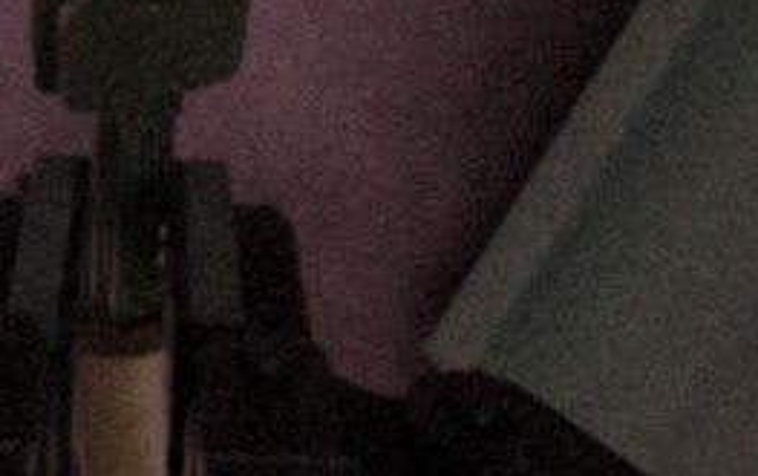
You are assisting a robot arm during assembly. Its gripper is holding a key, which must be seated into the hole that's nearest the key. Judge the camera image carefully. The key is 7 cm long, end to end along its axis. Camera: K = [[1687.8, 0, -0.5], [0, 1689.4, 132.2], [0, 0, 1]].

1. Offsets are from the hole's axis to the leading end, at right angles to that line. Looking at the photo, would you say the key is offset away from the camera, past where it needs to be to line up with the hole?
No

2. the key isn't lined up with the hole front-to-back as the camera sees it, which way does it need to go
back, away from the camera

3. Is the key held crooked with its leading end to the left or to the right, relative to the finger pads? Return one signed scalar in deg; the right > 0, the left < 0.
-1

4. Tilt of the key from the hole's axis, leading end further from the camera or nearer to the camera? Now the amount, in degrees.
Further, 20 deg

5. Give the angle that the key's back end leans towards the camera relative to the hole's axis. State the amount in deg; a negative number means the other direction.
20

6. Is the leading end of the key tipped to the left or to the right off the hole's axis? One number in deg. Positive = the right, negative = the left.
-6

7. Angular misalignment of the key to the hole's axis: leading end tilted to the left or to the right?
Left

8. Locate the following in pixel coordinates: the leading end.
(123, 301)

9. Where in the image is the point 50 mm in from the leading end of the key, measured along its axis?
(136, 17)

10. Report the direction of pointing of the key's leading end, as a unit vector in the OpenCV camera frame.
[0.03, 0.66, 0.75]

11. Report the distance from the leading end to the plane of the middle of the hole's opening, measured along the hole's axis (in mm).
4.2 mm

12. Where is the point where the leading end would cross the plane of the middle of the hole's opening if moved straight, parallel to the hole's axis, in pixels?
(127, 328)

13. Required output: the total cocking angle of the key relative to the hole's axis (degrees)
21 deg

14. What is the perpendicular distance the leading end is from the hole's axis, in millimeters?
3.5 mm
